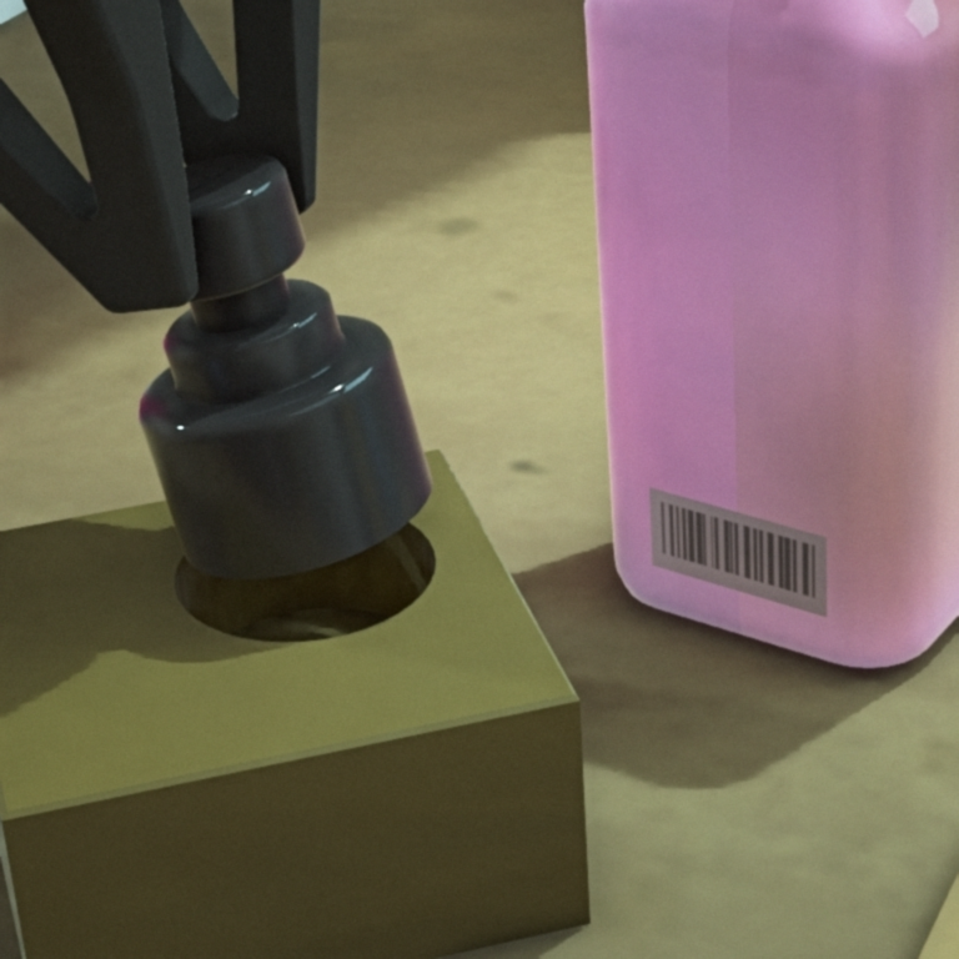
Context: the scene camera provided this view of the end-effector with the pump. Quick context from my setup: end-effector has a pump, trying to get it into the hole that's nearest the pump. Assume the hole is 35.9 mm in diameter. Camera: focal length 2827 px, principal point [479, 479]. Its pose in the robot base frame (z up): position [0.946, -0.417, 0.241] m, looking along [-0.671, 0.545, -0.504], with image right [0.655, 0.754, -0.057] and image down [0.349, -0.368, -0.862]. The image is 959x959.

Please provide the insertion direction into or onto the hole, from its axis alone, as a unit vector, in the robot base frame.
[0.00, 0.00, -1.00]
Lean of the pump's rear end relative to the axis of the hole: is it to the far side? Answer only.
yes
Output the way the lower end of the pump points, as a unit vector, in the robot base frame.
[0.19, 0.09, -0.98]
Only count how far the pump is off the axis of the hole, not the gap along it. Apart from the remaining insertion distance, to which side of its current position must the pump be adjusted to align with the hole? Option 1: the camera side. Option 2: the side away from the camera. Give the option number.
1
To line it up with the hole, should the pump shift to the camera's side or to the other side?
the camera's side
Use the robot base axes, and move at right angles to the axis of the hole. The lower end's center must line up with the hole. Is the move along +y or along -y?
-y
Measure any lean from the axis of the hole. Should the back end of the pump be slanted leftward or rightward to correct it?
It should be slanted rightward.
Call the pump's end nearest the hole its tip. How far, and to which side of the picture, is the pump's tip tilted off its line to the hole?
11° to the right
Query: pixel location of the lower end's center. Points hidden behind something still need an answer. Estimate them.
[307, 513]
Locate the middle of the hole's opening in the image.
[305, 569]
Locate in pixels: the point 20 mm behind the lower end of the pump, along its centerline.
[266, 383]
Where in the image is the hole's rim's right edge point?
[435, 555]
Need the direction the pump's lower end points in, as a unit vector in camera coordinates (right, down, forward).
[0.25, 0.88, 0.41]
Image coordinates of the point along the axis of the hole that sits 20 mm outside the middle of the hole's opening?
[291, 442]
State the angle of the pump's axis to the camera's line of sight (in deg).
66°
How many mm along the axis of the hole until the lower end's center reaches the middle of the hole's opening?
7.8 mm
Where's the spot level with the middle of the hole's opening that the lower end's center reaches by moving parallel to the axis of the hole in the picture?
[312, 562]
